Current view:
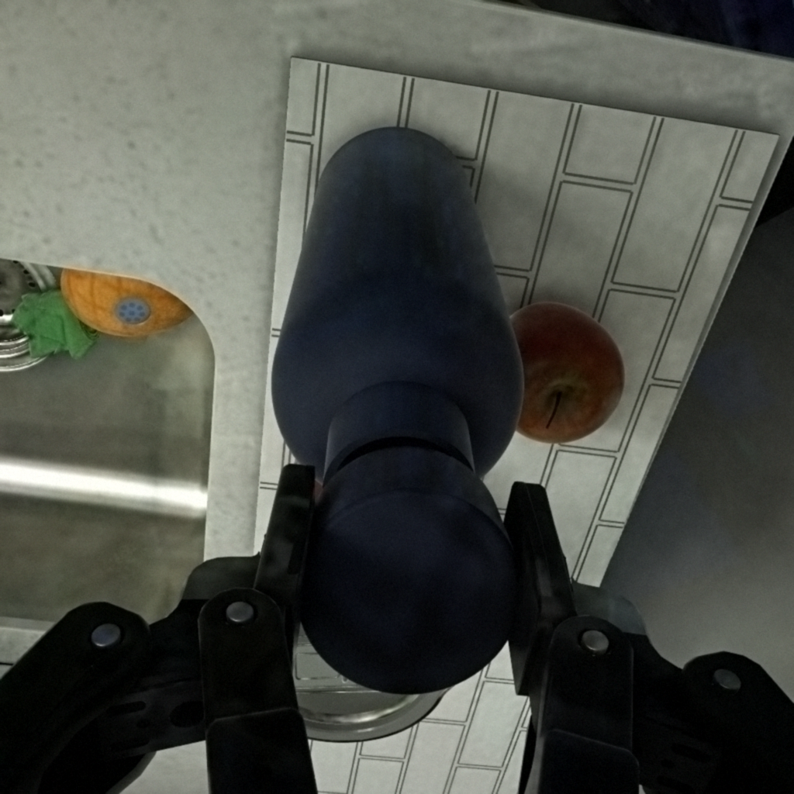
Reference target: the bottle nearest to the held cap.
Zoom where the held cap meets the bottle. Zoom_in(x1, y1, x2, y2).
zoom_in(200, 330, 540, 670)
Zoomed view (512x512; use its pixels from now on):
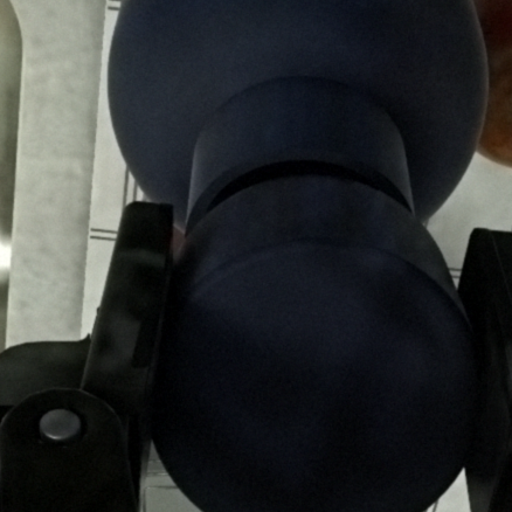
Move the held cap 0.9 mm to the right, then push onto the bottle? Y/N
No. That move goes the wrong way. Swing the held cap's back end 18° away from the viewer, pivoting on its leading end. Shift the held cap 0.9 mm to the left. Then push it straight on.
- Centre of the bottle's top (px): (301, 245)
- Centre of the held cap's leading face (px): (308, 311)
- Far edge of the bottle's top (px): (303, 333)
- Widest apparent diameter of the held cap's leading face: 291 px
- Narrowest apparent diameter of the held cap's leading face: 268 px
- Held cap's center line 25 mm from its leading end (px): (315, 393)
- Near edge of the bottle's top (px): (298, 148)
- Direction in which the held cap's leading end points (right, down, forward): [-0.02, -0.24, 0.97]
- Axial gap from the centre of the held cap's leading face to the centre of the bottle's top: 14.6 mm
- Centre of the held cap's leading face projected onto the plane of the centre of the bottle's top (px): (306, 247)
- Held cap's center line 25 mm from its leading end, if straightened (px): (312, 444)
